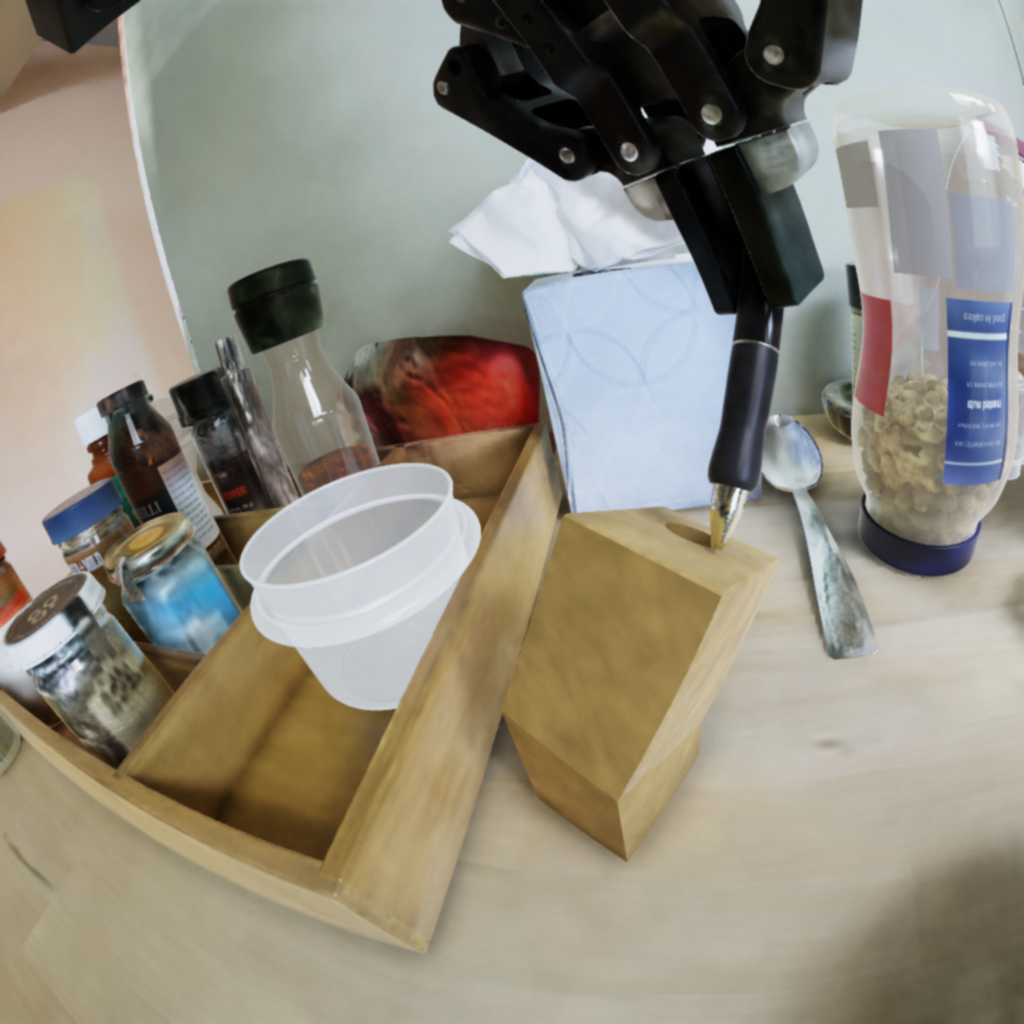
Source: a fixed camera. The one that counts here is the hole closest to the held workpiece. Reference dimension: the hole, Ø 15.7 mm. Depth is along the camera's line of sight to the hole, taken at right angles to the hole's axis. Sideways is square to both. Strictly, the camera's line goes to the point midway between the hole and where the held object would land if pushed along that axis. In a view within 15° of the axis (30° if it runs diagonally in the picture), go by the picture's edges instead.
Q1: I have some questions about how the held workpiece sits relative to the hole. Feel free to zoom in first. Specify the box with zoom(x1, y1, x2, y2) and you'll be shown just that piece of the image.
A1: zoom(580, 360, 900, 680)
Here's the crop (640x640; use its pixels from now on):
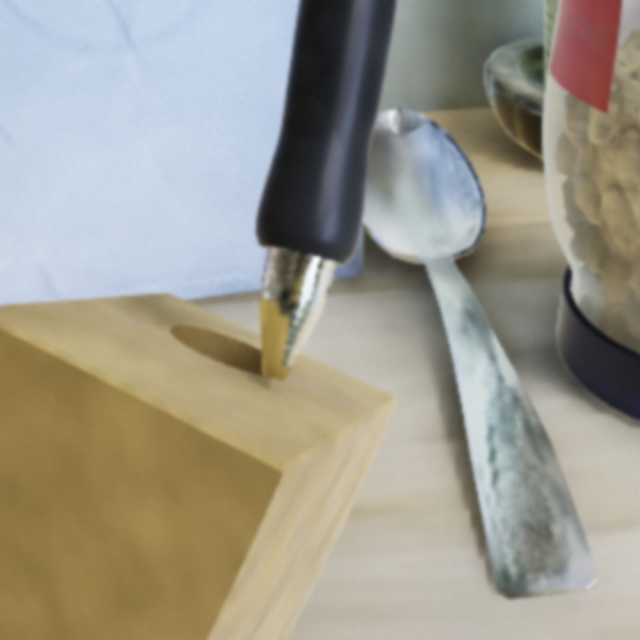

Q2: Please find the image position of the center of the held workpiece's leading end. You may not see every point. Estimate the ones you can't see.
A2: (273, 377)

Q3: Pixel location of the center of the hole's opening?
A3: (229, 350)

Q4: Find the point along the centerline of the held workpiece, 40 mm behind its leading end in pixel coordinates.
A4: (342, 33)

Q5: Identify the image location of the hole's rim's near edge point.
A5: (222, 363)

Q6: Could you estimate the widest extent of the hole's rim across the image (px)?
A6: 126 px

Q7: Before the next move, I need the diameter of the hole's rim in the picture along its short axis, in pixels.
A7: 28 px

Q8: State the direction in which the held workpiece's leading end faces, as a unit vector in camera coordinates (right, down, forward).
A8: [-0.21, 0.97, 0.09]

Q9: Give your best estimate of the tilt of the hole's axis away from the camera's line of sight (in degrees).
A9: 78 degrees

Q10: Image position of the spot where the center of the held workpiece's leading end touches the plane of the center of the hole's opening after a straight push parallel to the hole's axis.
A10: (269, 387)

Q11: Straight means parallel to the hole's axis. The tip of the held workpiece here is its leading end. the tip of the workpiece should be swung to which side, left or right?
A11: left

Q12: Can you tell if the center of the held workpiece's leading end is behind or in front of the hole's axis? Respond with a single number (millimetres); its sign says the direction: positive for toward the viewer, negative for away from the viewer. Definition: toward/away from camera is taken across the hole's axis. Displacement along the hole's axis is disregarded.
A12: 10.4

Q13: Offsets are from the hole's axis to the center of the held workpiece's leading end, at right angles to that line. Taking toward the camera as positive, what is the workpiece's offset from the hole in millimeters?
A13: 10.4 mm

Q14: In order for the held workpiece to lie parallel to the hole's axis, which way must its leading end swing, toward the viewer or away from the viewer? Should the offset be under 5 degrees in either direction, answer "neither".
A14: away

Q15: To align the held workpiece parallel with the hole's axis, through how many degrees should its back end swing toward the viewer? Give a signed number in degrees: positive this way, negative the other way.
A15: 9

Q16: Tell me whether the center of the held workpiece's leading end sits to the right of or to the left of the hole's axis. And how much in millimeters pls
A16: right, 6.1 mm

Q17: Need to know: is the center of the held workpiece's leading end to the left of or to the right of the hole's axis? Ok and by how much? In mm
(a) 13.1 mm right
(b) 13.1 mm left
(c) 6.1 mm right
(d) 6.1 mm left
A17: c
